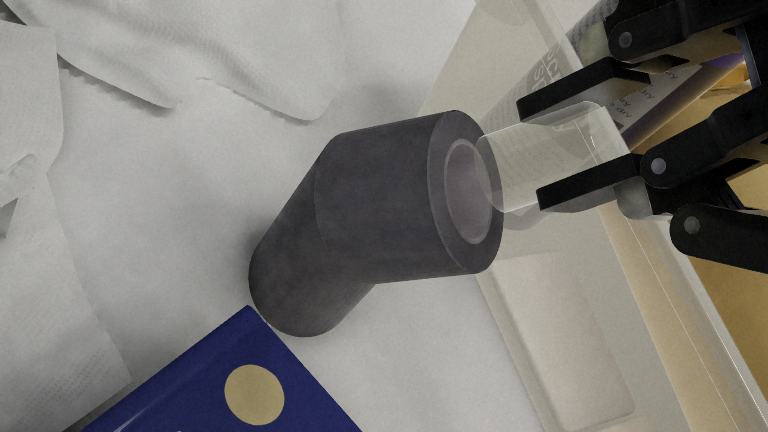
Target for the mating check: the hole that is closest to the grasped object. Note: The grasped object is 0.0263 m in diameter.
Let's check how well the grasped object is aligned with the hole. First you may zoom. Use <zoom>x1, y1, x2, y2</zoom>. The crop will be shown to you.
<zoom>420, 30, 650, 260</zoom>
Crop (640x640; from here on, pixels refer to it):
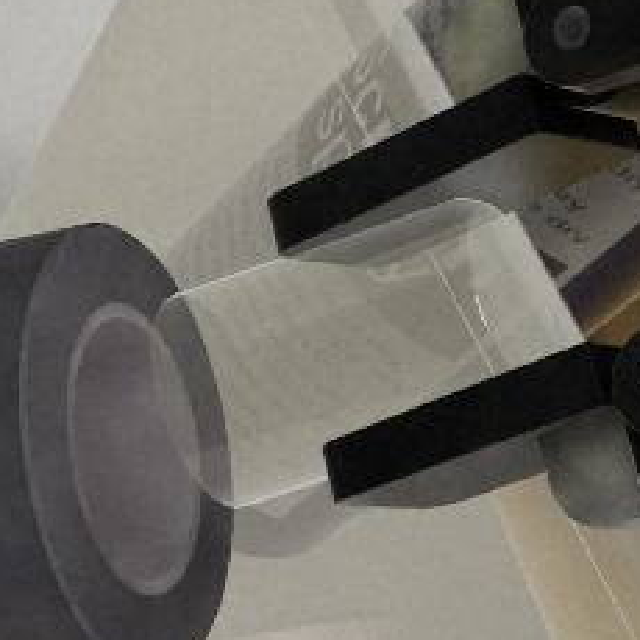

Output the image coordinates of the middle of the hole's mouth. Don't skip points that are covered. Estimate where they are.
[136, 448]

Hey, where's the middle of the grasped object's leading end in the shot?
[209, 400]

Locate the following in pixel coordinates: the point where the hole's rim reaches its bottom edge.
[157, 580]

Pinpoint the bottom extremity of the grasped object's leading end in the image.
[242, 507]

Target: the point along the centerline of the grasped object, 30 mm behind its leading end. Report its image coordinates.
[440, 323]

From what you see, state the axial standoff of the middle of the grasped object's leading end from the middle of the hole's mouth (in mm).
3.4 mm

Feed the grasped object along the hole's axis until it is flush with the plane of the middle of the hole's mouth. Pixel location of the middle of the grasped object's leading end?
[184, 405]

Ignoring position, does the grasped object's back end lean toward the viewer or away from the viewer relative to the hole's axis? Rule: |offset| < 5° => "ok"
ok

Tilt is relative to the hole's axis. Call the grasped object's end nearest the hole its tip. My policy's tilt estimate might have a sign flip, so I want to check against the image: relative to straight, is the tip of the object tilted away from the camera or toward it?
The tip is tilted away from the camera.

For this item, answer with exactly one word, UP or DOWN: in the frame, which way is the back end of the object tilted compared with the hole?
UP

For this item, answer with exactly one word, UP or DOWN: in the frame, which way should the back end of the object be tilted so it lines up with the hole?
DOWN

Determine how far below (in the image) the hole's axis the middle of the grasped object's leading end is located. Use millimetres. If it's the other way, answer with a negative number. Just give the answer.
-4.2

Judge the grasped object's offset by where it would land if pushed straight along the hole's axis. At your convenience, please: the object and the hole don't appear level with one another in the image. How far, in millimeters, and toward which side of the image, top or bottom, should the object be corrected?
Toward the bottom, 4.2 mm

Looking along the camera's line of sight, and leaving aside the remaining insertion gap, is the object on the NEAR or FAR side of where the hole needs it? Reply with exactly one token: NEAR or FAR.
FAR

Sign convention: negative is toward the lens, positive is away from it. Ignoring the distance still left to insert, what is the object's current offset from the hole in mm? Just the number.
14.6
